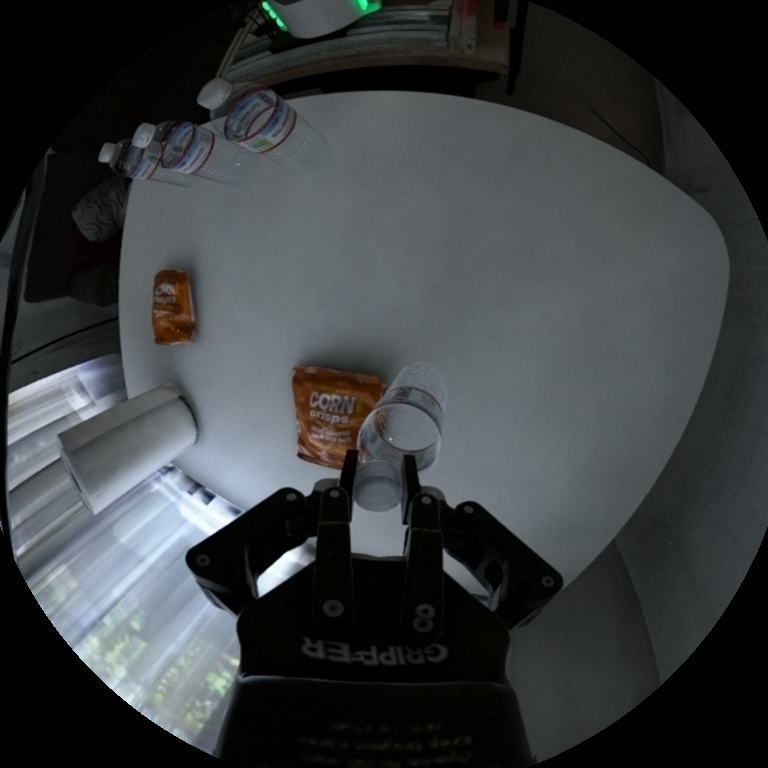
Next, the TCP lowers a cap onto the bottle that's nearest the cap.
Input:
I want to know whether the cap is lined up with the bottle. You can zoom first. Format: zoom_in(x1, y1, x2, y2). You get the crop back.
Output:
zoom_in(330, 390, 460, 520)
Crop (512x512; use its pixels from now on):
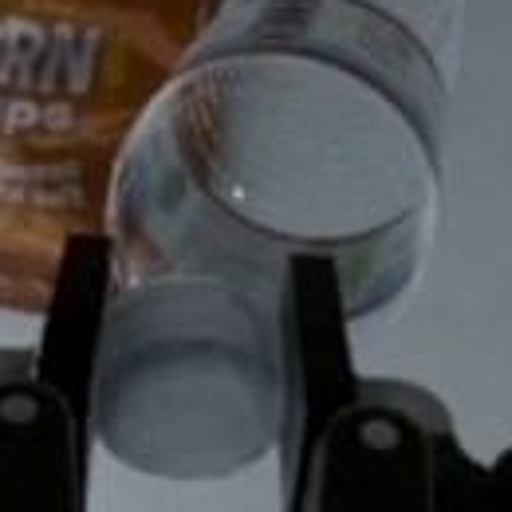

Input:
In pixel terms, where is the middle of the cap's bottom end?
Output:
(188, 351)

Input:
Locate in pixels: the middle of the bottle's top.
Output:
(226, 319)

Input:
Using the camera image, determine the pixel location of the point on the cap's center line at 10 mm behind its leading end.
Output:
(188, 395)

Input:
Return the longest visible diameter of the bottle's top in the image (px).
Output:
175

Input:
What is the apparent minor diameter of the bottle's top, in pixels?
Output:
135

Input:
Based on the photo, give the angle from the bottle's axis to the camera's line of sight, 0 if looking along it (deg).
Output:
39

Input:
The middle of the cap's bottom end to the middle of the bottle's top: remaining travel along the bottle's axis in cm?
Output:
2.3 cm

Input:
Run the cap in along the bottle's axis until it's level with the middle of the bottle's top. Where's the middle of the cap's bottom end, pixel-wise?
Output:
(226, 267)

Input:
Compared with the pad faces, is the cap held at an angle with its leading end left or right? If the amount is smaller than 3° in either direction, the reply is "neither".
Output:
neither

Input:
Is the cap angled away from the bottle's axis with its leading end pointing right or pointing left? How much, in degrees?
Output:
15° left

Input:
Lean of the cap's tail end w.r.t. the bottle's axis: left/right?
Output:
right

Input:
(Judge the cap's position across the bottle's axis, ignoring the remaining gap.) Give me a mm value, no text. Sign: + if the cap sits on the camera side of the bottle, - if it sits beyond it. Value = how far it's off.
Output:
10

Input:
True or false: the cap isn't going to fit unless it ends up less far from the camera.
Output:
False
